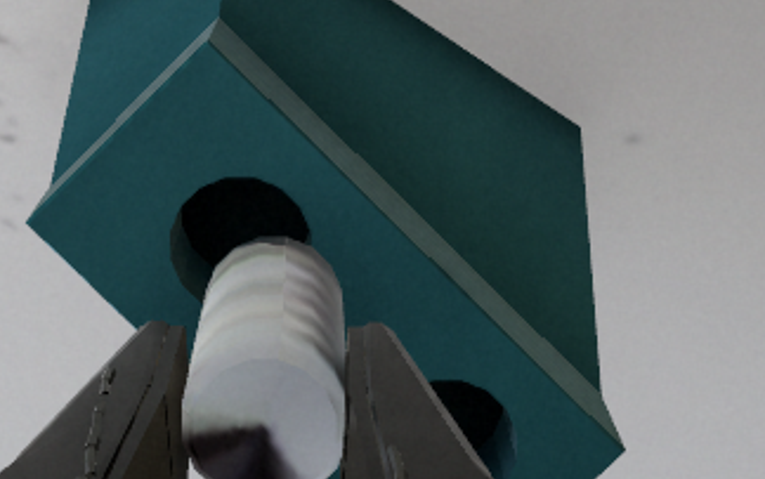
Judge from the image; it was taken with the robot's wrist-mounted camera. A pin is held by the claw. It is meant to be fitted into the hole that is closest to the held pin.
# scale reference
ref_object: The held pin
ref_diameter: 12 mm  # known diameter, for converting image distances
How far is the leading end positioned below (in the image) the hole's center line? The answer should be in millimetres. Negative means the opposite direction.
+0.4

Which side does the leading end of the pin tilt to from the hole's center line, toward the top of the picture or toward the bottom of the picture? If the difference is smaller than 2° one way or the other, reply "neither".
neither

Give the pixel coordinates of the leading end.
x=274, y=298

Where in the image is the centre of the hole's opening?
x=240, y=245

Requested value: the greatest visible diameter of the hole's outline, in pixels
143 px

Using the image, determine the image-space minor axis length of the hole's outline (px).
136 px

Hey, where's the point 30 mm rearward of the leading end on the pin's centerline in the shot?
x=266, y=398

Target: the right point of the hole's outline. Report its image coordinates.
x=312, y=246

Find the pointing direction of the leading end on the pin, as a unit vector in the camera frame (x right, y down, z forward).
[0.01, -0.12, 0.99]

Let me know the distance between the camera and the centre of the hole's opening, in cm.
19.5 cm

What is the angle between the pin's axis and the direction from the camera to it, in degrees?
14°

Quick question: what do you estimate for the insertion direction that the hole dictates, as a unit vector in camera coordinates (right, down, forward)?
[0.02, -0.14, 0.99]

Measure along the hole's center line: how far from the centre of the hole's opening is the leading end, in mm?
Unclear when looking along the axis: probably 7 to 28 mm. A look from the side would help.

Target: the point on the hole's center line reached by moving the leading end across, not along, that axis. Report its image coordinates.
x=231, y=294

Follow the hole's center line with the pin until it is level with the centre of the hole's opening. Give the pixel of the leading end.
x=279, y=249
